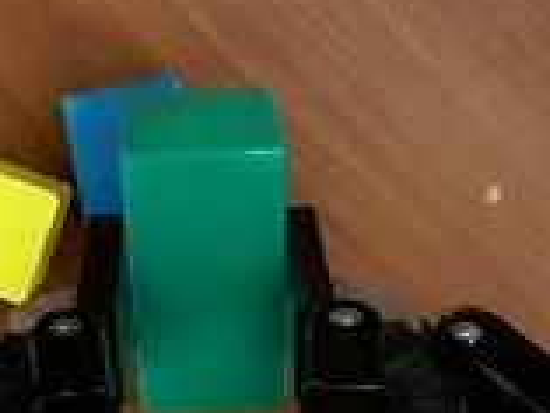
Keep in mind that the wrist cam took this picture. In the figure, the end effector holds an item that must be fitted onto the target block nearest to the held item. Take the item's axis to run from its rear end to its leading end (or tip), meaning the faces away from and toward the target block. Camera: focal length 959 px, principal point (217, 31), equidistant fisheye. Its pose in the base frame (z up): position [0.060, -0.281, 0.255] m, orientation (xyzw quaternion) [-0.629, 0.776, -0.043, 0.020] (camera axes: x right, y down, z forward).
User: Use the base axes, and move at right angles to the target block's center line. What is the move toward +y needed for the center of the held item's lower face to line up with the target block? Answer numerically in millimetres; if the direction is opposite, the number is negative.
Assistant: 13.6
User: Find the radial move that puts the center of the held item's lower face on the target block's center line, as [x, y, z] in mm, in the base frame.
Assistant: [2.5, 13.6, 0.0]
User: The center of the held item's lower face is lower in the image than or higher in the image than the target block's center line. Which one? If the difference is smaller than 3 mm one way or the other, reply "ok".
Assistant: ok
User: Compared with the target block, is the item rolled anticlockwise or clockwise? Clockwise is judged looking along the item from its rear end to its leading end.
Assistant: clockwise
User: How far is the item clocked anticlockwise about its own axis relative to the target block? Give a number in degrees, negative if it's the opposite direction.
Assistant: -10
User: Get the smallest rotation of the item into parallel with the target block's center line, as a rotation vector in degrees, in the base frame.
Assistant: [4, 24, 0]
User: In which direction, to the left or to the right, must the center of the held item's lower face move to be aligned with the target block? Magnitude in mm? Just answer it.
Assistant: 13.9 mm left
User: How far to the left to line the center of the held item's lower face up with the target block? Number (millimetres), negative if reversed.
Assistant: 13.9
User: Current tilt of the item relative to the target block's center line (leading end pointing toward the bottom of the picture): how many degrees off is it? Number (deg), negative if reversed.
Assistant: -24
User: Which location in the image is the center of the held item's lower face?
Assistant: (203, 217)
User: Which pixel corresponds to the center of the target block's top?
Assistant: (144, 208)
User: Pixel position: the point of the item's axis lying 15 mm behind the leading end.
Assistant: (205, 254)
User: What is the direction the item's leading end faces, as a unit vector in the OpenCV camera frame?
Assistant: [-0.03, -0.32, 0.95]
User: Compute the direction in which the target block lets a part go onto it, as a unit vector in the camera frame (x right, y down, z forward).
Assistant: [-0.02, 0.09, 1.00]
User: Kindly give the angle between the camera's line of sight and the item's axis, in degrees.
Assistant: 30
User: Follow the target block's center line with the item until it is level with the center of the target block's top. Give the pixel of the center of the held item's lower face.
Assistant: (202, 207)
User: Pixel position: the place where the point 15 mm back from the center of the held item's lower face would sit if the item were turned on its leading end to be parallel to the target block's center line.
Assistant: (204, 225)
